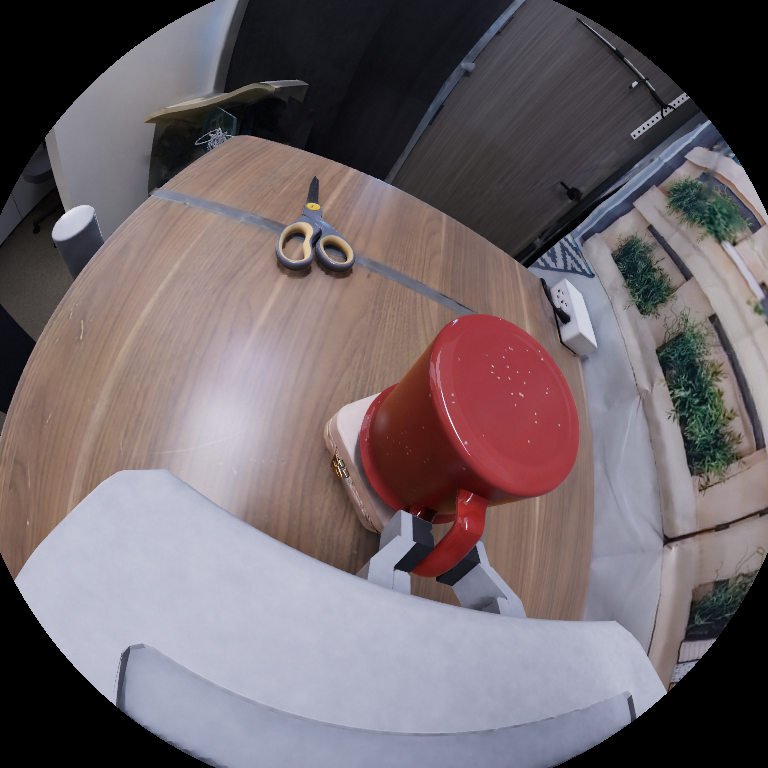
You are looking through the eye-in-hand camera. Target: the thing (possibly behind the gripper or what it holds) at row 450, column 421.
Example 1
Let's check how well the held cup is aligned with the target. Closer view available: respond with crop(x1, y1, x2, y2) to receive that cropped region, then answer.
crop(150, 280, 560, 690)
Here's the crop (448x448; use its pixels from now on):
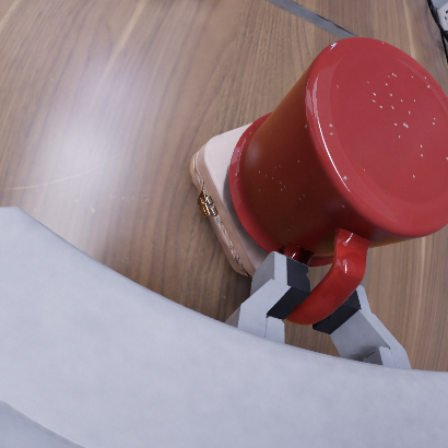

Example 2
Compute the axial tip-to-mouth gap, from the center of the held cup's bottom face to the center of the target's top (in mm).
26.8

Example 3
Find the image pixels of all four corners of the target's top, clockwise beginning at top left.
x=208, y=146, x=315, y=106, x=364, y=214, x=270, y=279

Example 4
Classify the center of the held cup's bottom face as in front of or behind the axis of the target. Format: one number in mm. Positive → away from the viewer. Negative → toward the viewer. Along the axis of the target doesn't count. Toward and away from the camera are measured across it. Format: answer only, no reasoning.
-8.9

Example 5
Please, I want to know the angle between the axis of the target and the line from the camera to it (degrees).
33.1

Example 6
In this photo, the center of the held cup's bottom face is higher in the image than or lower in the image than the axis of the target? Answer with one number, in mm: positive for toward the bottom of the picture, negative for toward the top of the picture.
1.0

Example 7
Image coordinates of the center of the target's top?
x=296, y=185

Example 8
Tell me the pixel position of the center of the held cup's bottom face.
x=308, y=183

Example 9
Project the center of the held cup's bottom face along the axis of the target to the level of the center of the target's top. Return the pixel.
x=285, y=190

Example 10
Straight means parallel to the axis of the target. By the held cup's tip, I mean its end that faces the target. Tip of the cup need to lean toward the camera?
Yes

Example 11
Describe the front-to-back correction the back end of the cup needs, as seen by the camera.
Leaning away from the camera

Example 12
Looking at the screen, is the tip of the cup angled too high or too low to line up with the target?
Too low

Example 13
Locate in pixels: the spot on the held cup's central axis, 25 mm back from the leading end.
x=331, y=170

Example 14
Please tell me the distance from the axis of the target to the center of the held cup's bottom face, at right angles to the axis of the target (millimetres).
9.0
